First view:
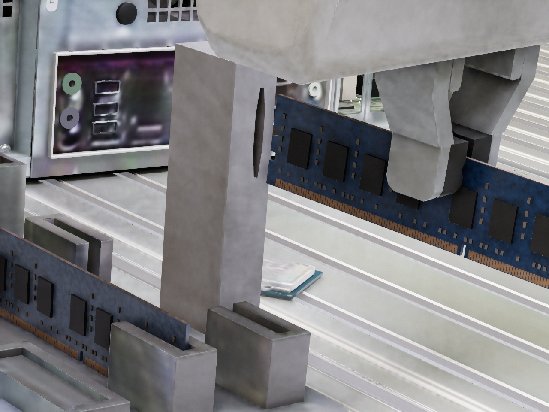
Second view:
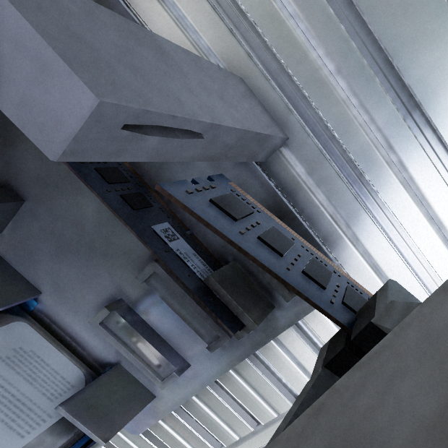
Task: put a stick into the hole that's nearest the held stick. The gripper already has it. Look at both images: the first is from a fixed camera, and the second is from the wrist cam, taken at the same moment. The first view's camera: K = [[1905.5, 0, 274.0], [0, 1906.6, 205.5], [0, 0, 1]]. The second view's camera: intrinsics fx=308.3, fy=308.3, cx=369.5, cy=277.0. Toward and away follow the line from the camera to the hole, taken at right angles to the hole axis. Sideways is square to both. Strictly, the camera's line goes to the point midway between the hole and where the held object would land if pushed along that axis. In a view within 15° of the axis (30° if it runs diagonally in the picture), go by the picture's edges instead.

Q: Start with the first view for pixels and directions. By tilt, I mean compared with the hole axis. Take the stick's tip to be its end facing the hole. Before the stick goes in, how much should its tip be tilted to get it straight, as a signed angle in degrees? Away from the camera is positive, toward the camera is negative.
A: +11.5°
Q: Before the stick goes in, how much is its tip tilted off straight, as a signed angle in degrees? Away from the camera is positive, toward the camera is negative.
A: -11.5°
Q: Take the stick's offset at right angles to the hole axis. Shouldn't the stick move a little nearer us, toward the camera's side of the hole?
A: No
